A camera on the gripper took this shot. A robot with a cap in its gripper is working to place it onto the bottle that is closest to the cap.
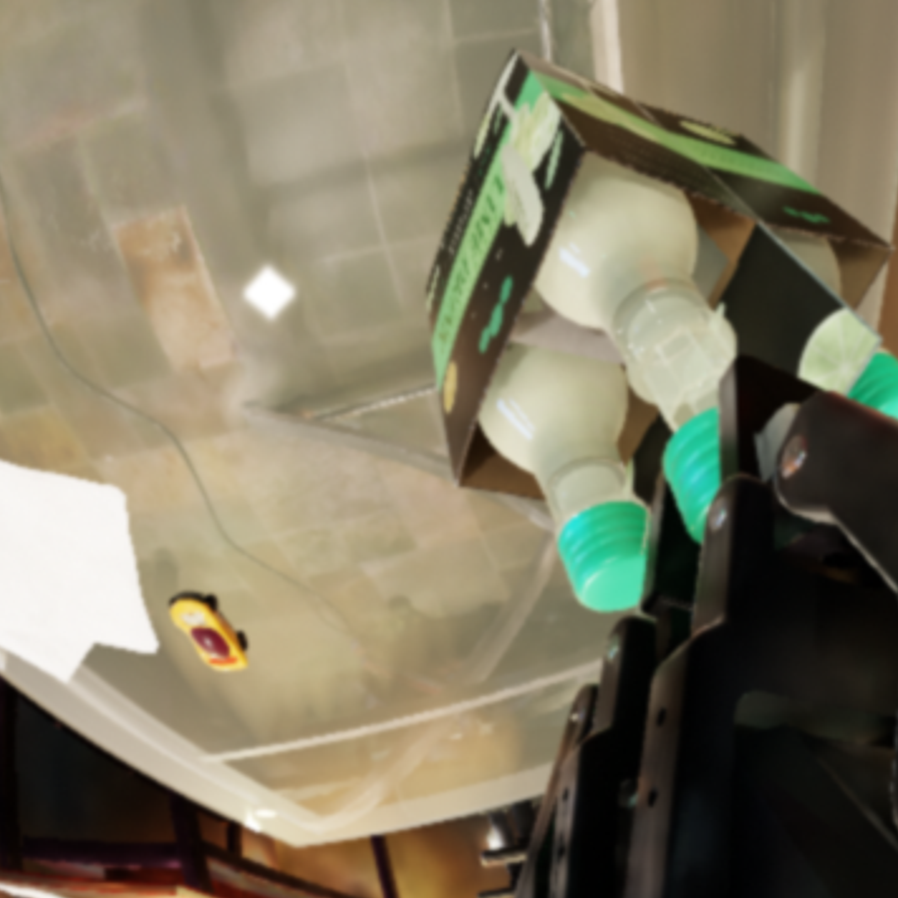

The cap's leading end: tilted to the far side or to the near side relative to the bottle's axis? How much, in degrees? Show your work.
Leading end at (723, 443)
10 mm back along its center line: (741, 482)
If it were straight, that would be at (746, 479)
The difference has a component of 0.7 px to the far side
At about 2.92 px/mm, that's 0.7 / 2.92 = 0.2 mm
Its tail end leans asin(0.2 / 10) = 1° that way, so its leading end points to the near side
So: Near side, 1 deg
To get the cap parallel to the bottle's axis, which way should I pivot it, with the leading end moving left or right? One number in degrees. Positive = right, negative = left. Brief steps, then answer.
Leading end at (723, 443)
10 mm back along its center line: (741, 482)
If it were straight, that would be at (746, 479)
The difference has a component of 5.5 px left
At about 5.3 px/mm, that's 5.5 / 5.3 = 1.0 mm
Its tail end leans asin(1.0 / 10) = 6° that way, so its leading end points right
So: -6
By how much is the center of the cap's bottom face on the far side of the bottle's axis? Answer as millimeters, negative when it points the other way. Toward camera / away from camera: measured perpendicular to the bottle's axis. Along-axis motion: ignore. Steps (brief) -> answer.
Leading end at (723, 443), bottle at (713, 407)
Gap along the axis ≈ 6.8 mm
Pushed straight on, it lands at (709, 421)
Its miss has a component of 9.7 px to the far side
Scale that way ≈ 3.16 px/mm
Offset = 9.7 / 3.16 = 3.1 mm
So: 3.1
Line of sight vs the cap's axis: 55 deg
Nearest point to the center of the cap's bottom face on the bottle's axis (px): (727, 429)
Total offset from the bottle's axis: 3.8 mm
